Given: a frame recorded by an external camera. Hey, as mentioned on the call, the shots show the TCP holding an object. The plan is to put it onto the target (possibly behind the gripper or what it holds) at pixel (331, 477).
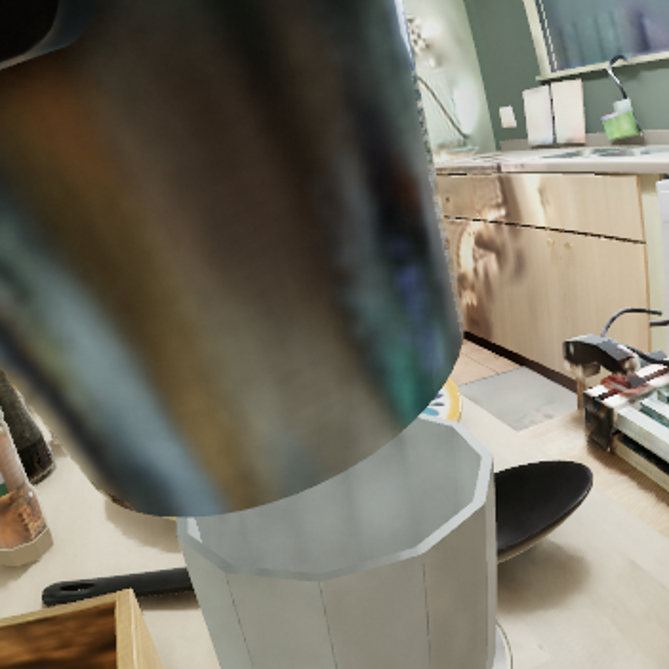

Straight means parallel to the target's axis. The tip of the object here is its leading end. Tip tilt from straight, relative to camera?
10.9° away from the camera.
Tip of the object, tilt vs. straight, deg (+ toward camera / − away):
-10.9°
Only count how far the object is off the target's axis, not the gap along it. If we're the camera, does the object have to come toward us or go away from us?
away from us
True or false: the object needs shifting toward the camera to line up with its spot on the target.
False
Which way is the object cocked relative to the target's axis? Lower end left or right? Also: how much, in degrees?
Right, 9.9°
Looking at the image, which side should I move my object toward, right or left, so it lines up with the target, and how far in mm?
Right, 5.5 mm
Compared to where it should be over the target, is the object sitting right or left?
left
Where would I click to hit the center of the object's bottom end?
[262, 367]
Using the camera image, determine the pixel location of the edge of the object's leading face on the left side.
[85, 433]
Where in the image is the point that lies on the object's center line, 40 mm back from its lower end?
[108, 40]
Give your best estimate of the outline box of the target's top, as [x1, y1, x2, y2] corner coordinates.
[175, 408, 493, 580]
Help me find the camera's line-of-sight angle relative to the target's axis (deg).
60.7°
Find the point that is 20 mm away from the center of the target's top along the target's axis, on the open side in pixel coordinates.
[302, 330]
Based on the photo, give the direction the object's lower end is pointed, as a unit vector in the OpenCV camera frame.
[0.40, 0.81, 0.44]
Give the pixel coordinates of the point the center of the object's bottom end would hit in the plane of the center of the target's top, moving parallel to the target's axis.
[290, 492]
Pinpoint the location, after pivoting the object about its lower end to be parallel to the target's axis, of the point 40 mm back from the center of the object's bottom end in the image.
[179, 25]
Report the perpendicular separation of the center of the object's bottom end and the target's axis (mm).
5.7 mm
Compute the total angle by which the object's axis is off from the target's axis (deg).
14.7°
